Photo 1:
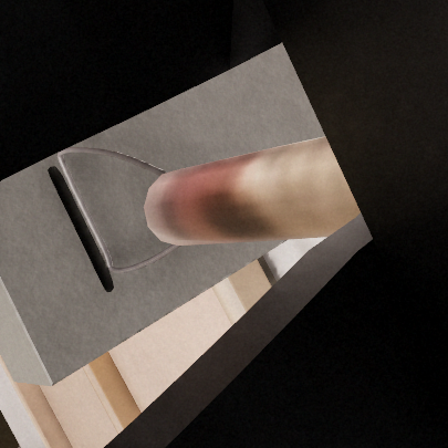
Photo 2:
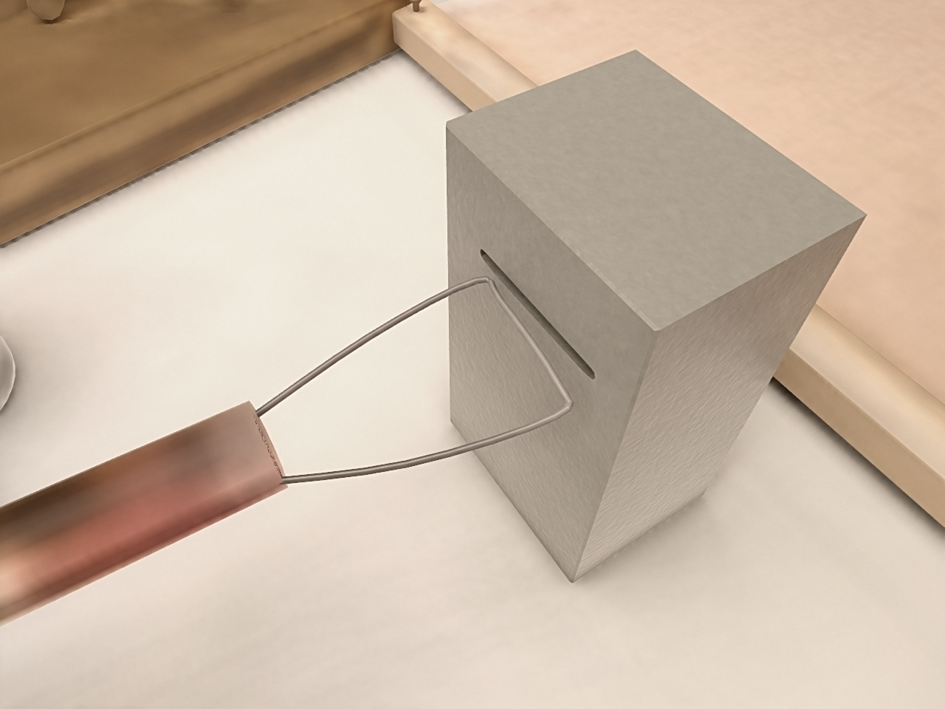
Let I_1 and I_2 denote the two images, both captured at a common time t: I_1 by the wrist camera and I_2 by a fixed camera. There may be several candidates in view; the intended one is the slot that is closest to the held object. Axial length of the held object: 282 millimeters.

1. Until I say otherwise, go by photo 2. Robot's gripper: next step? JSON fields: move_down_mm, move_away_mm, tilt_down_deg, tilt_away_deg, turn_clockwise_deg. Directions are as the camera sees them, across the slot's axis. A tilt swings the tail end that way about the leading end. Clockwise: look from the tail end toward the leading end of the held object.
{"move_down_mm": -3.8, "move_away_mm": 0.4, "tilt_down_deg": 3, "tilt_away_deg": -8, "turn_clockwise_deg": 0}
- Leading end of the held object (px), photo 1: (84, 213)
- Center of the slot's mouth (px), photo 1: (81, 228)
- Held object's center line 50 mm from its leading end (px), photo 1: (170, 199)
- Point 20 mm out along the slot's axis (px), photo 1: (102, 220)
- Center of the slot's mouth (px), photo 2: (533, 311)
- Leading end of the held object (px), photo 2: (531, 334)
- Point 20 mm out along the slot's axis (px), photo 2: (445, 356)
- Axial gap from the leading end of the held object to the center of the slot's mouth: 3 mm
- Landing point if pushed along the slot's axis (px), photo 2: (543, 328)
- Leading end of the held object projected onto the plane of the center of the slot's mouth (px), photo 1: (81, 214)

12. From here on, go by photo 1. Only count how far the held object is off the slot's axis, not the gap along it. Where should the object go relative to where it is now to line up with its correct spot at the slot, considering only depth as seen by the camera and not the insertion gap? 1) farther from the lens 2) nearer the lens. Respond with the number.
2

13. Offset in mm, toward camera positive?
-1 mm

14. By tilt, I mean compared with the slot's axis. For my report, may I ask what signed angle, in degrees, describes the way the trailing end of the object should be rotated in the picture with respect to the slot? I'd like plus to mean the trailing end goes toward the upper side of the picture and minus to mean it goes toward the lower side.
+6°

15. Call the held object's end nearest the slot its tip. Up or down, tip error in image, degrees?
Up 6°
